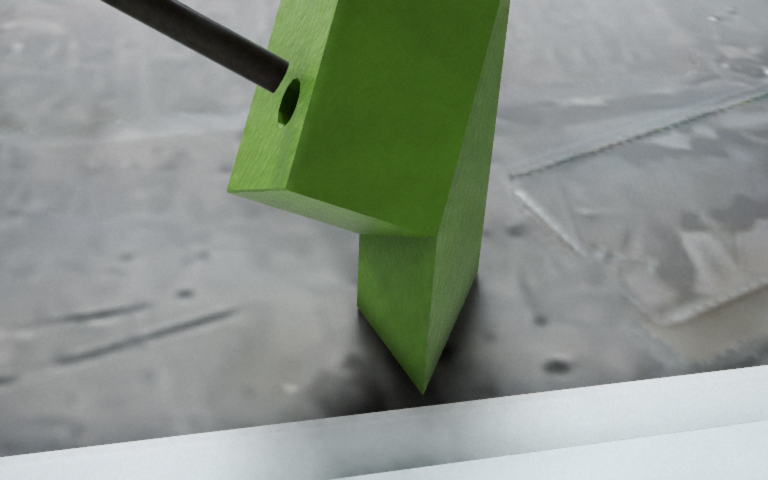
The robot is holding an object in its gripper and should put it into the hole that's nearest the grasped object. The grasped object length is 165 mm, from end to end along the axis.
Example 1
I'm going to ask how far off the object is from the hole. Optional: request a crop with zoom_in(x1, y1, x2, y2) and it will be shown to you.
zoom_in(100, 0, 350, 250)
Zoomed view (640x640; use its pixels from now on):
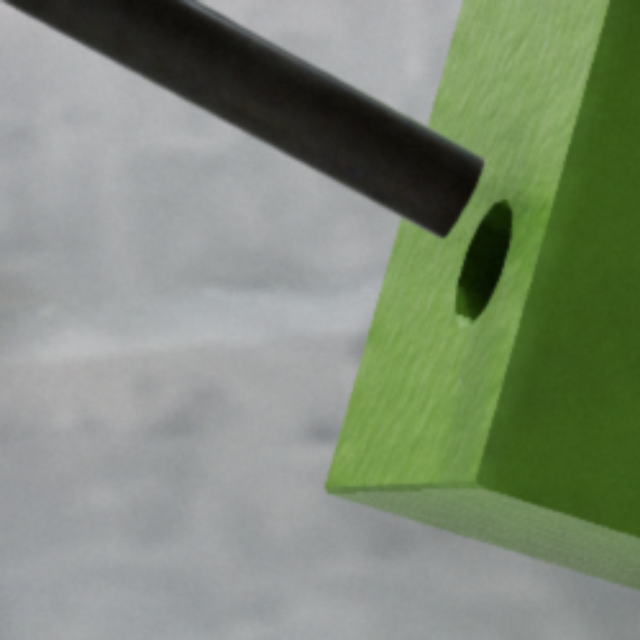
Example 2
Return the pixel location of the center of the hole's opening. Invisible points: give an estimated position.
(483, 263)
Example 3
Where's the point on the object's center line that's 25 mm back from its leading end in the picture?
(161, 34)
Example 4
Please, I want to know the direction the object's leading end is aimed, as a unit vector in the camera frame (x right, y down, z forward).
[0.86, 0.44, 0.26]
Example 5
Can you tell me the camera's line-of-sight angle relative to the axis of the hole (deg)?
73°
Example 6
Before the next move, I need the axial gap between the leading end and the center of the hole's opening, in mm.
3 mm
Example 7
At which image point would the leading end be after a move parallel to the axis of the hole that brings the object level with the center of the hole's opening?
(505, 214)
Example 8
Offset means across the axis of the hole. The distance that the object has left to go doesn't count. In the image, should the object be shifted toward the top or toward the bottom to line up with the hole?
Toward the bottom
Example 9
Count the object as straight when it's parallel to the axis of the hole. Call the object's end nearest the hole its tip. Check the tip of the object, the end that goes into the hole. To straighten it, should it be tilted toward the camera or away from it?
Away from it
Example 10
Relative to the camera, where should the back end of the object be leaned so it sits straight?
Toward the camera
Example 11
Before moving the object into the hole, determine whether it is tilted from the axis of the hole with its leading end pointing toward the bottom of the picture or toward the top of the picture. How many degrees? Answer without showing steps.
down, 9°
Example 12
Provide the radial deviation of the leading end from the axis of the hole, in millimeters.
4 mm
